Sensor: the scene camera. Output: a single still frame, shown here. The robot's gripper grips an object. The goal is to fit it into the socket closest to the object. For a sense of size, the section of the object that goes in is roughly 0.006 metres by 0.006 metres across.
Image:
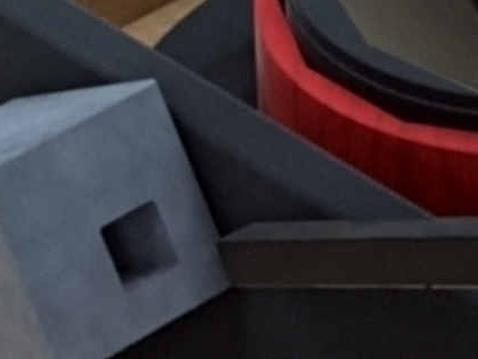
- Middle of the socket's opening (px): [139, 246]
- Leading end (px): [222, 254]
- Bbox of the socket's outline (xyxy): [98, 198, 181, 295]
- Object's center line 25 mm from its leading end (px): [314, 253]
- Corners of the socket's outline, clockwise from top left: [98, 228], [153, 198], [181, 264], [126, 295]
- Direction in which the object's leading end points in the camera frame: [-0.39, 0.05, 0.92]
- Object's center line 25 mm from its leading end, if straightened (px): [341, 246]
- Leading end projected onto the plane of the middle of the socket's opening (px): [154, 259]
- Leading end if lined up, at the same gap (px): [207, 241]
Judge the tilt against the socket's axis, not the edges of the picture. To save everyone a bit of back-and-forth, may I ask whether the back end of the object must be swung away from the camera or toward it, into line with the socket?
Away
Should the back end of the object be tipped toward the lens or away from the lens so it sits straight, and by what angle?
Away from the lens, 9°
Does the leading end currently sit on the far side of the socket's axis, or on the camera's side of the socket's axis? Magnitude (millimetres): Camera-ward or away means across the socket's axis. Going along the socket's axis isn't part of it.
2.0 mm to the far side
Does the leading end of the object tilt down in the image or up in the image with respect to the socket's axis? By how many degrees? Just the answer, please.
1 degree up
